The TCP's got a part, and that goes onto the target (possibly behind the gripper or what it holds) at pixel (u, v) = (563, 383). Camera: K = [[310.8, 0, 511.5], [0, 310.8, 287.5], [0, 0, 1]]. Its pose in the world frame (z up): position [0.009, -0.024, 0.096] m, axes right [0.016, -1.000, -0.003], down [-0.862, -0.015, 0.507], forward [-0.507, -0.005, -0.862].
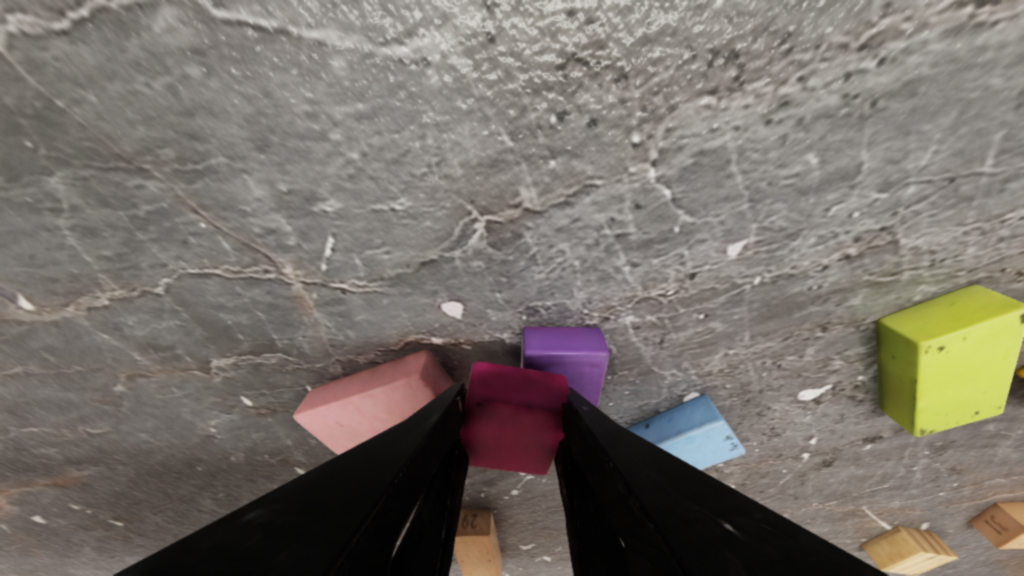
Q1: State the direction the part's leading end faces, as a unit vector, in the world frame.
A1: [-0.03, 0.00, -1.00]
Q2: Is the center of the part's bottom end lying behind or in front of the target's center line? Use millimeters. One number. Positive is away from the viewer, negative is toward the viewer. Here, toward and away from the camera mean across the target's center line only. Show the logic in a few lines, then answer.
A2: Leading end at [511, 400], target at [563, 383]
Gap along the axis ≈ 10.1 mm
Pushed straight on, it lands at [511, 377]
Its miss has a component of 9.4 px toward the viewer
Scale that way ≈ 1.94 px/mm
Offset = 9.4 / 1.94 = 4.8 mm
Answer: -4.8
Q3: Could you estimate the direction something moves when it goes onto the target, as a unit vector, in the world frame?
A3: [0.00, 0.00, -1.00]
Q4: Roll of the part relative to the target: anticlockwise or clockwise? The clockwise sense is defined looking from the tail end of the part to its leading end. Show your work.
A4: Across its leading end, its midline runs from [466, 393] to [554, 406]
Matched to the target, that would run from [466, 399] to [556, 400]
So it's rolled about 11° clockwise
Answer: Clockwise
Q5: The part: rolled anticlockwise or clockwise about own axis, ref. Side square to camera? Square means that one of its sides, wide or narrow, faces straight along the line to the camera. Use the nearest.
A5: Clockwise
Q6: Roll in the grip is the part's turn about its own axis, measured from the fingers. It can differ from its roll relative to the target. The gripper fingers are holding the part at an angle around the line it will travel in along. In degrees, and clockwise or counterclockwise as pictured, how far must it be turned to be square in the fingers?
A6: 12 degrees, counterclockwise
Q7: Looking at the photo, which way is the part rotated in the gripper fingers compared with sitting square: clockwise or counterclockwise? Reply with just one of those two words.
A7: clockwise
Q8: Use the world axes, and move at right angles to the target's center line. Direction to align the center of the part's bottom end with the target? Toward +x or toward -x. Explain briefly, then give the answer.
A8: Move to the right ≈ 18.7 mm, along [0.12, -0.99, 0.00]
Move away from the viewer ≈ 4.8 mm, along [-0.99, -0.12, 0.00]
x: 18.7 × 0.12 + 4.8 × -0.99 = -2.5 mm
Answer: -x
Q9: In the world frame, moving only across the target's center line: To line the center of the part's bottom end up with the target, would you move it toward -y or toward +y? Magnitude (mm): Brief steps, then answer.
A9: Move to the right ≈ 18.7 mm, along [0.12, -0.99, 0.00]
Move away from the viewer ≈ 4.8 mm, along [-0.99, -0.12, 0.00]
y: 18.7 × -0.99 + 4.8 × -0.12 = -19.1 mm
Answer: 19.1 mm -y
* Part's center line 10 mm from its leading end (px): [510, 425]
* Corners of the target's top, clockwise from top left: [523, 352], [611, 353], [598, 410], [520, 409]
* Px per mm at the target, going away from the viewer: 1.9
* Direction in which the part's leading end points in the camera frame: [0.00, -0.48, 0.88]
